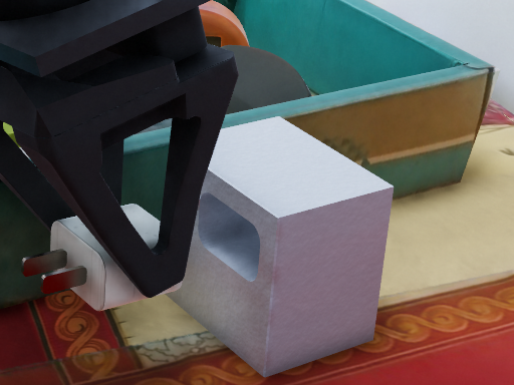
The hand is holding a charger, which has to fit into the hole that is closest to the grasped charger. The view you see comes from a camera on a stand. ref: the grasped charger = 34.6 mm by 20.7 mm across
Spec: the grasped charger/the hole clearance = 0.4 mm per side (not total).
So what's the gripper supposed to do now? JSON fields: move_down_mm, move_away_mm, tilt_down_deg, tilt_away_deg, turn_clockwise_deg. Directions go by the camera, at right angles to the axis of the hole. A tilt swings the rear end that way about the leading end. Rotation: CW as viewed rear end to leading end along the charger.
{"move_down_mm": 3.2, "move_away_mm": -7.5, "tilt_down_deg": 1, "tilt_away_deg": 1, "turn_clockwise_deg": 1}

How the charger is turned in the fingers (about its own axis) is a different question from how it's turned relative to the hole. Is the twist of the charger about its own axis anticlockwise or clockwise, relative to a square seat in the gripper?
Clockwise

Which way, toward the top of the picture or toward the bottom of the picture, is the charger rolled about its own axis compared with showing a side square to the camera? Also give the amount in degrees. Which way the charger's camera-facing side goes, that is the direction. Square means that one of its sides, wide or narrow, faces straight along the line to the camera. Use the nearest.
Down, 32 deg
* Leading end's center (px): [156, 245]
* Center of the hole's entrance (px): [228, 236]
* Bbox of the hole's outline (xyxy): [198, 192, 259, 280]
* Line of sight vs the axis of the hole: 58 deg
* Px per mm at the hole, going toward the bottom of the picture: 3.0
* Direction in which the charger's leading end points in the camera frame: [0.80, -0.19, 0.57]
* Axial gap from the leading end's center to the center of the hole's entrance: 23.4 mm
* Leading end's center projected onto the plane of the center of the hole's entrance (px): [214, 230]
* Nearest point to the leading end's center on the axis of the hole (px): [169, 252]
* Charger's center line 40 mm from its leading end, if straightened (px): [49, 274]
